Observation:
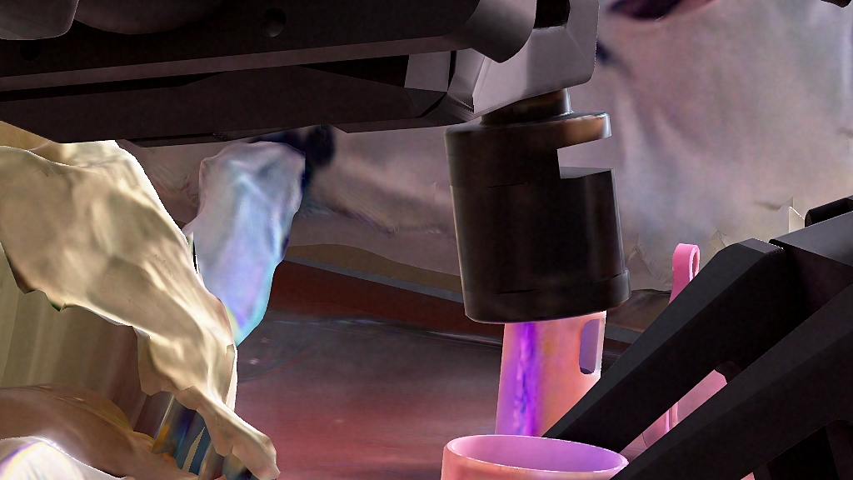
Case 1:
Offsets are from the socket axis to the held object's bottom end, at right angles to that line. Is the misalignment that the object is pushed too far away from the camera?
No

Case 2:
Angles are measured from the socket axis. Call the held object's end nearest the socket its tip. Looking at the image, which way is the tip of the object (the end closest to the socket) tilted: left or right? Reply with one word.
right

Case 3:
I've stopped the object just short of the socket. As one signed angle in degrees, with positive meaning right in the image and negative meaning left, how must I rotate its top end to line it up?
11.8°
